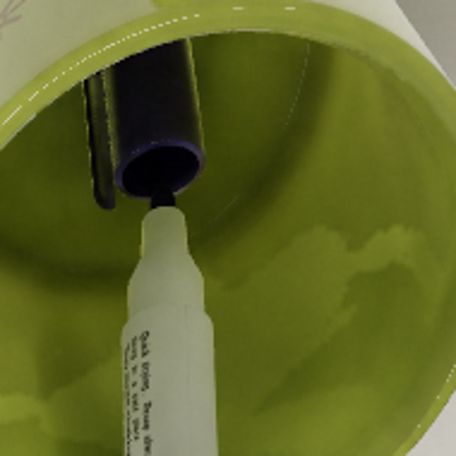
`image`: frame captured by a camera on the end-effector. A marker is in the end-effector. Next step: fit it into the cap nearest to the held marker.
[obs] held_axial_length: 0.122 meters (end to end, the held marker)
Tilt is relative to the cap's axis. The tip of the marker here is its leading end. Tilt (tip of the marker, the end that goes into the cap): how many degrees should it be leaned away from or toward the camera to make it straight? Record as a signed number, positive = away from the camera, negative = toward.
-9°

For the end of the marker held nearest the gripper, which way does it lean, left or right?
left

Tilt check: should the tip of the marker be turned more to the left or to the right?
left
